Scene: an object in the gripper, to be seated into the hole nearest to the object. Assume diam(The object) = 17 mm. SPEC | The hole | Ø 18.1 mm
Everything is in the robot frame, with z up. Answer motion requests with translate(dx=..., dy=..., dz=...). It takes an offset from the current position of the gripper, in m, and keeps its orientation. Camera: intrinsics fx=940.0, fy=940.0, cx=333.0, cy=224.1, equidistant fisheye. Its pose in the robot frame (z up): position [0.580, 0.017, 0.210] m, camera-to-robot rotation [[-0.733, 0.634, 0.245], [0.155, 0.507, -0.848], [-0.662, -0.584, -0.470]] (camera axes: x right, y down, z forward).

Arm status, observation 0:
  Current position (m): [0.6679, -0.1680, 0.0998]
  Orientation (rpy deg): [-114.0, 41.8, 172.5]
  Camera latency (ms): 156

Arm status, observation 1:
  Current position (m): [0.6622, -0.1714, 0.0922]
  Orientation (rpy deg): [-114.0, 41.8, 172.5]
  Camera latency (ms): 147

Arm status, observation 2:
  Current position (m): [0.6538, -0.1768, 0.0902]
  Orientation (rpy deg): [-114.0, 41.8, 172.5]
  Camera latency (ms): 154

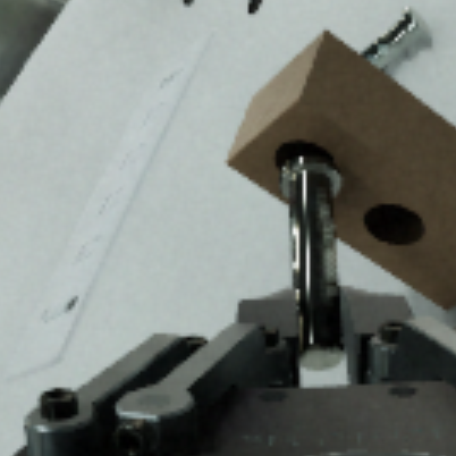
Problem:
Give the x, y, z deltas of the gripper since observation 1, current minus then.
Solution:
[-0.0084, -0.0054, -0.0020]
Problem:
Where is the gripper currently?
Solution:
[0.6538, -0.1768, 0.0902]
